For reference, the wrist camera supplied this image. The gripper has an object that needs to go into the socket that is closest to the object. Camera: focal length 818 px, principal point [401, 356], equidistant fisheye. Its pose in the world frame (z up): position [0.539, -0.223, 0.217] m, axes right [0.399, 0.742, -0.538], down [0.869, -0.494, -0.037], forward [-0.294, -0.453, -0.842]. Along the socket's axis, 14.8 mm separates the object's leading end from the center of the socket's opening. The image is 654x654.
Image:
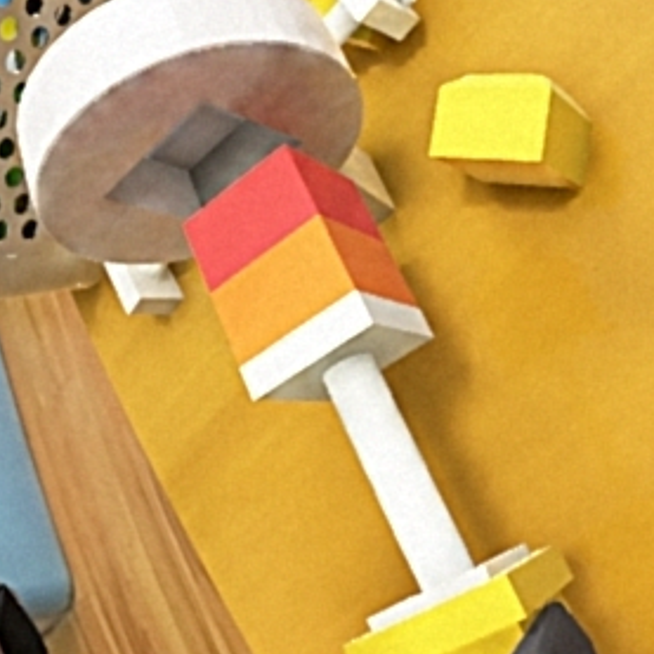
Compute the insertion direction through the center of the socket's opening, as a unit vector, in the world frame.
[-1.00, 0.00, 0.00]
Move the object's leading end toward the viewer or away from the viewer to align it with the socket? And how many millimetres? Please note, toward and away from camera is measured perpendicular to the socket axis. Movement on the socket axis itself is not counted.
Toward, 2 mm
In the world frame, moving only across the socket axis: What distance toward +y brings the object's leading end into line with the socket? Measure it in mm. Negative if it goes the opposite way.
-9
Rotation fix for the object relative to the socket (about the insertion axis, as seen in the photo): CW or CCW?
CCW
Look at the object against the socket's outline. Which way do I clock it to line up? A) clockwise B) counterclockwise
B
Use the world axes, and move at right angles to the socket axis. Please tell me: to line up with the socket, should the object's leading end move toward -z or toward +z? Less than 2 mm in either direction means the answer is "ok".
+z
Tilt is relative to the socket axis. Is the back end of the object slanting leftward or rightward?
It slants rightward.
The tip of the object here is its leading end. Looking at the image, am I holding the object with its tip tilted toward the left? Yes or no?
Yes
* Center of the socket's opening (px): [204, 168]
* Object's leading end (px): [270, 201]
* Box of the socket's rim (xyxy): [102, 99, 303, 224]
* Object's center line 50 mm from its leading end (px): [354, 382]
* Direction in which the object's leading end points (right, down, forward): [-0.43, -0.87, 0.26]
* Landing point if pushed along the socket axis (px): [251, 155]
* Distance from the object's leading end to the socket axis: 12 mm
